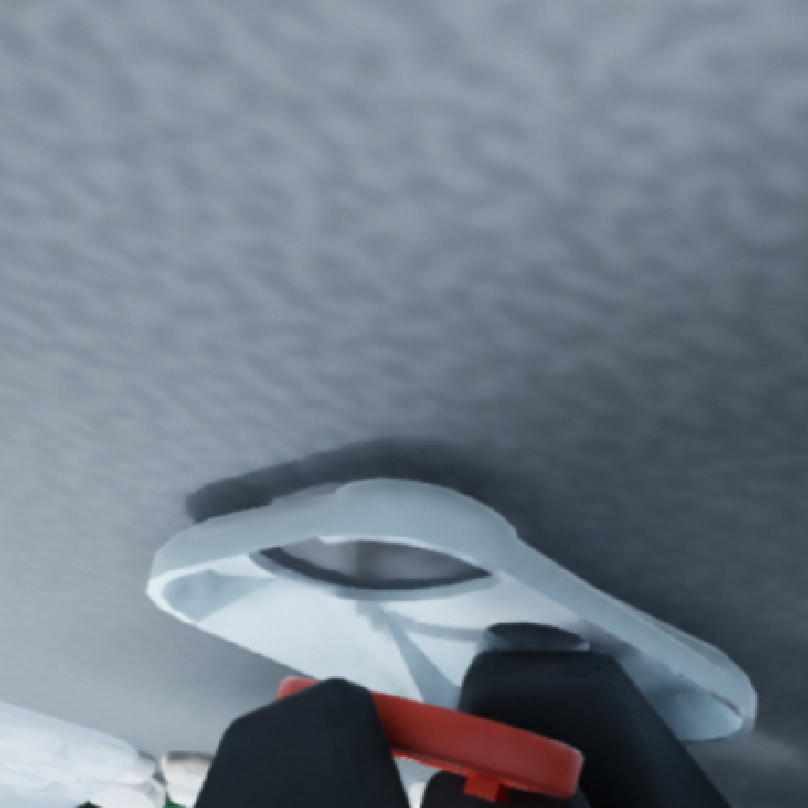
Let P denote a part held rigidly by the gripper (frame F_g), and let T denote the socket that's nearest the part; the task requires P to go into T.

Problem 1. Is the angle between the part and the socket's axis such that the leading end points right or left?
right

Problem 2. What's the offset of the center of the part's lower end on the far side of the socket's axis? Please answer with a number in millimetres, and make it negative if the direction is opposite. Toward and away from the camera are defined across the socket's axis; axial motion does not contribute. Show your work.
Leading end at (429, 714), socket at (465, 661)
Gap along the axis ≈ 6.4 mm
Pushed straight in, it lands at (441, 643)
Its miss has a component of 13.6 px toward the camera
Scale that way ≈ 3.49 px/mm
Offset = 13.6 / 3.49 = 3.9 mm
=> -3.9

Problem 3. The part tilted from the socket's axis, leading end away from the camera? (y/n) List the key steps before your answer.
If it were straight, the part would be seen about 75° from end-on
It's seen about 87° from end-on
Its rear end leans 87 - 75 = 12° away from the camera, so its leading end points toward the camera
=> no

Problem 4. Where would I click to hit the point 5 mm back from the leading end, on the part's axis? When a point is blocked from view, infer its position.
(414, 771)

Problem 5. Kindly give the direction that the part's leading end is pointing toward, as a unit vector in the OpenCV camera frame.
[0.26, -0.95, 0.16]

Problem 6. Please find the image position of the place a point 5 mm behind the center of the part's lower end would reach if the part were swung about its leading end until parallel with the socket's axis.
(420, 771)

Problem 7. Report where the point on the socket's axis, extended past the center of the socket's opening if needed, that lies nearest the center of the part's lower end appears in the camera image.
(455, 730)
